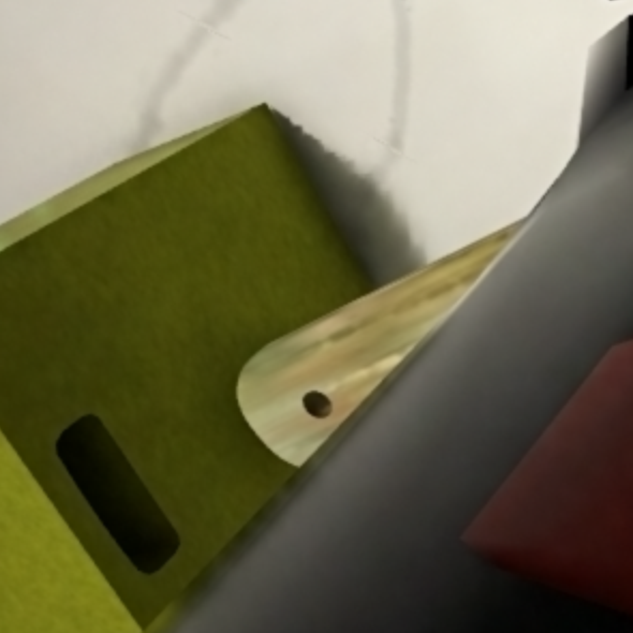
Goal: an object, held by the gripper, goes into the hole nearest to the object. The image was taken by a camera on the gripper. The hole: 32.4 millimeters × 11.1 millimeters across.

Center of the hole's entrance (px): (118, 496)
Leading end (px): (262, 427)
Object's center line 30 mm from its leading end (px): (372, 372)
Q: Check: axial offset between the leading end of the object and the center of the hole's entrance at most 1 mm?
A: No
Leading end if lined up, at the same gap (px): (180, 478)
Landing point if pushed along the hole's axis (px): (204, 444)
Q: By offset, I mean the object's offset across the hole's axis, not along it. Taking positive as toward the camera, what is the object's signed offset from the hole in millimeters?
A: -21.0 mm
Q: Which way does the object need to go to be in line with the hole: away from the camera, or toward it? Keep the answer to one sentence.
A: It needs to go toward the camera.
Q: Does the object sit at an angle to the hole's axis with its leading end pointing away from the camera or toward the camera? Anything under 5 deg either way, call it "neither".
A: neither
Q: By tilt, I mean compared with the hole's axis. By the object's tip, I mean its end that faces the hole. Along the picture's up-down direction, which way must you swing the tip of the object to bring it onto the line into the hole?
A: Upward
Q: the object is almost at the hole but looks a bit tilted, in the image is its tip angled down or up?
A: its tip is angled down.
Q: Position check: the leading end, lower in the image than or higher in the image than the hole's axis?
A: Higher
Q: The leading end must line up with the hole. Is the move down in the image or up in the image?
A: Down
